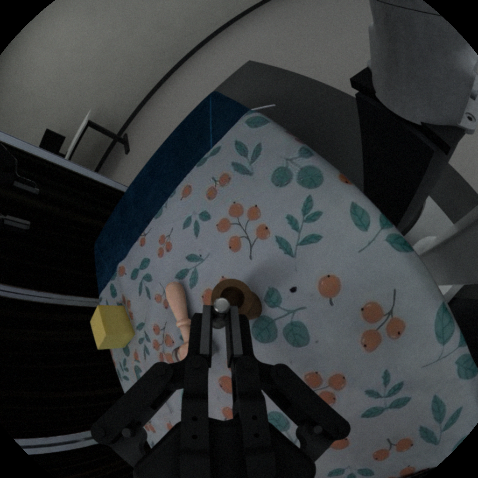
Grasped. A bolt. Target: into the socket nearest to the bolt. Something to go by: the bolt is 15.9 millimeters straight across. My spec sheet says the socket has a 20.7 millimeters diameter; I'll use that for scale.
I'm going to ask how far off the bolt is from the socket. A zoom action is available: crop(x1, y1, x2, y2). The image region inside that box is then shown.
crop(140, 240, 270, 370)
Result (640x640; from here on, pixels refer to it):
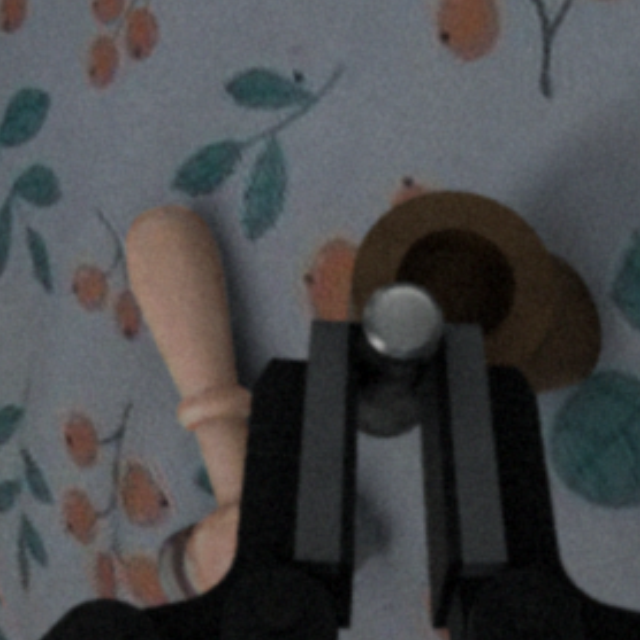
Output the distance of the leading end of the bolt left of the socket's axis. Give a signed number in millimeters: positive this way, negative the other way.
+12
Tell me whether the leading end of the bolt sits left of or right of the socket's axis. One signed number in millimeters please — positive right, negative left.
-12
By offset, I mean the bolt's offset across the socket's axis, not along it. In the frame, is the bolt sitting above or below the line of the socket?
Below
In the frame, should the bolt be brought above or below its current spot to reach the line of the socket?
Above
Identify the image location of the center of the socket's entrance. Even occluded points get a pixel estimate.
(456, 284)
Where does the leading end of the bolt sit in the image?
(383, 391)
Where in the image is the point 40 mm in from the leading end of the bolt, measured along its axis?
(398, 336)
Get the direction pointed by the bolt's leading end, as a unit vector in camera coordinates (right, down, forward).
[-0.14, 0.53, 0.83]
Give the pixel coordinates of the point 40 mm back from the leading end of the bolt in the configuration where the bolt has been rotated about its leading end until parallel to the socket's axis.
(404, 336)
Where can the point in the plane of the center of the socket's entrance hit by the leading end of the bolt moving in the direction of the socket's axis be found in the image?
(383, 393)
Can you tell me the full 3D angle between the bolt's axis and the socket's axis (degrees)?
1°
